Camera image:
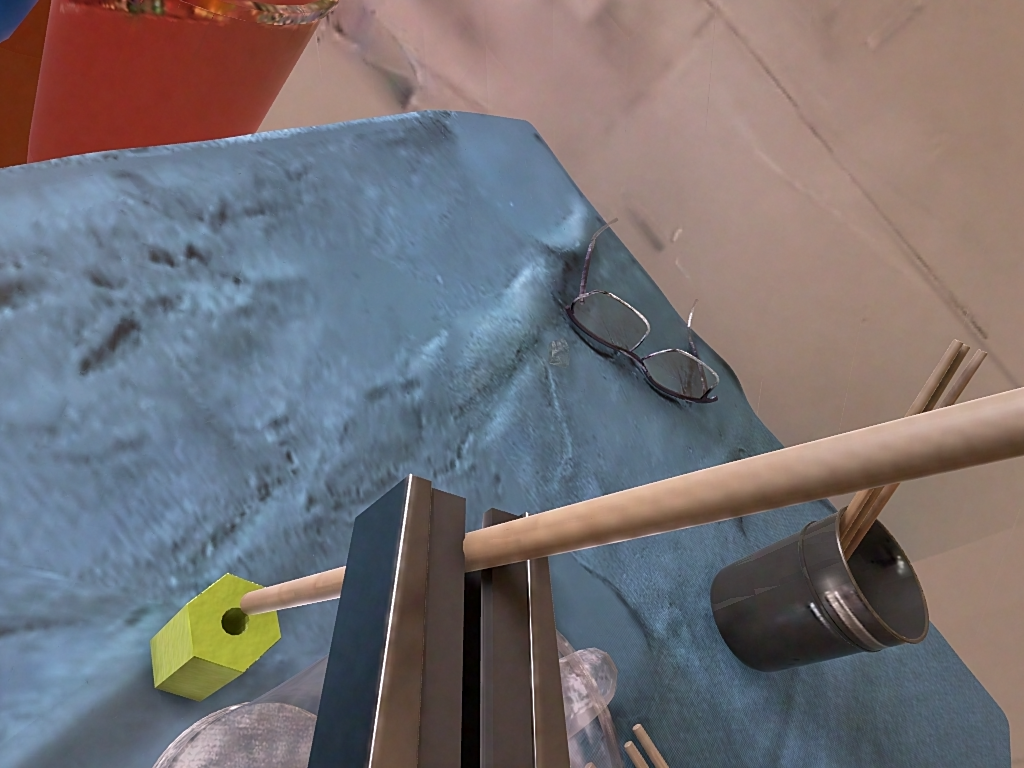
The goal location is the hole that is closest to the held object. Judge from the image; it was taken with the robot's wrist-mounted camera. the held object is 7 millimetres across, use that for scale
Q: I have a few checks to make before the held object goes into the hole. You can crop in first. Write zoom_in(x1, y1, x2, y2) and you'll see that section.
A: zoom_in(180, 530, 320, 670)
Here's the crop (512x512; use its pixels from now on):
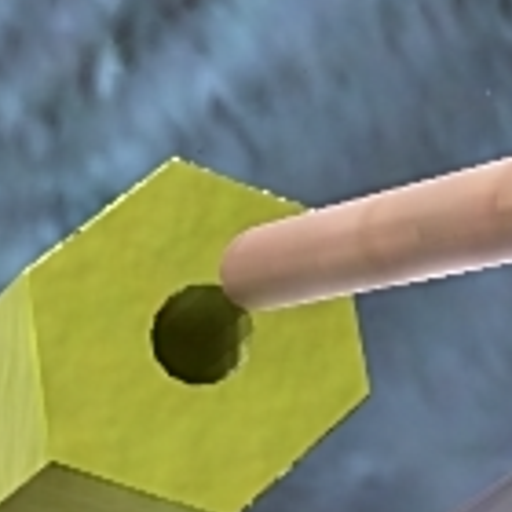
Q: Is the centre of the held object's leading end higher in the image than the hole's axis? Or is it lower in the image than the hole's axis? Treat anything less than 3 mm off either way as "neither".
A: neither
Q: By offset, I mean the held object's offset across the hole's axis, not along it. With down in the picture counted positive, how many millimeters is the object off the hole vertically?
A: 2.0 mm
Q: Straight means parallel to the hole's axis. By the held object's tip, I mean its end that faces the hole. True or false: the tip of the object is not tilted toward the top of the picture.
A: False
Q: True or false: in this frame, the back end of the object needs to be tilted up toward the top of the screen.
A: True
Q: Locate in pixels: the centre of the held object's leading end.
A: (258,269)
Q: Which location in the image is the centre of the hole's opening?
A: (202,334)
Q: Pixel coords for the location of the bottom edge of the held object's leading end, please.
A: (246,311)
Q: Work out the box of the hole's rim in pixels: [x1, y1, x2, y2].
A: [151, 283, 253, 385]
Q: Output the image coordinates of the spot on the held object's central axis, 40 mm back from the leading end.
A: (428,229)
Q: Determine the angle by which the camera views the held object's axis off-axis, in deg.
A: 17 deg
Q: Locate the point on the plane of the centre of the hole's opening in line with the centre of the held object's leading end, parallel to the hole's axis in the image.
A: (163,348)
